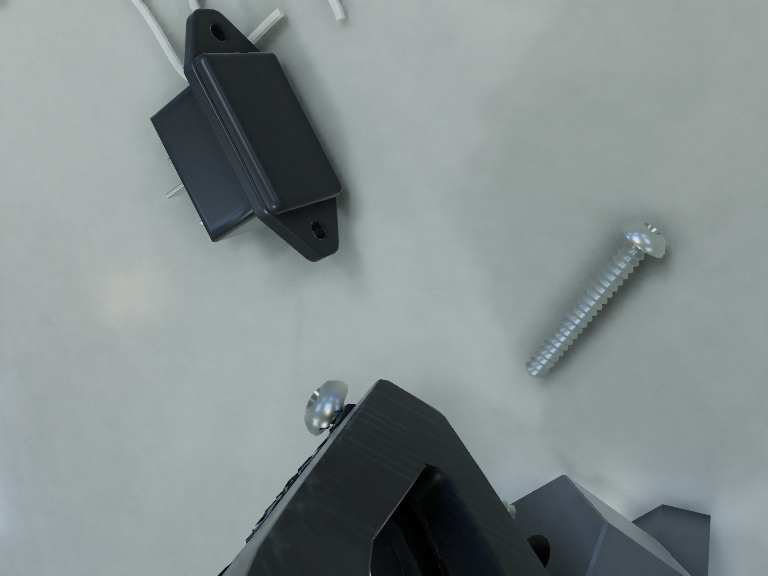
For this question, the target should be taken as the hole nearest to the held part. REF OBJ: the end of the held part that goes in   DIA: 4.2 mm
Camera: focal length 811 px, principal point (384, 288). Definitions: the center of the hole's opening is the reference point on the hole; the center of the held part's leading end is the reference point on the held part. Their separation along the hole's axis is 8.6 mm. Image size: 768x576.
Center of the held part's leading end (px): (511, 521)
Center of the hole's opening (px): (530, 558)
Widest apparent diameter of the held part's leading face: 30 px
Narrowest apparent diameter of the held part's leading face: 15 px
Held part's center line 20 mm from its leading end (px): (397, 451)
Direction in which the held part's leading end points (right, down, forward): [0.80, 0.54, 0.24]
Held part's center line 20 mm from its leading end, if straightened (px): (404, 450)
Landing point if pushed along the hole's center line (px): (553, 550)

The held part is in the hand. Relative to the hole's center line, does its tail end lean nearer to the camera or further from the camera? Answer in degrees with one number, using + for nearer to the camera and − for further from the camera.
-5

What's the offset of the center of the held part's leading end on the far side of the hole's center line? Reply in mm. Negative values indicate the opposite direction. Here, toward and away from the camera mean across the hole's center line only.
-4

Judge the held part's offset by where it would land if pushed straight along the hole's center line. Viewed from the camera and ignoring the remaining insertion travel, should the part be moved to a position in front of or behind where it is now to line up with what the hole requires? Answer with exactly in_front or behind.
behind
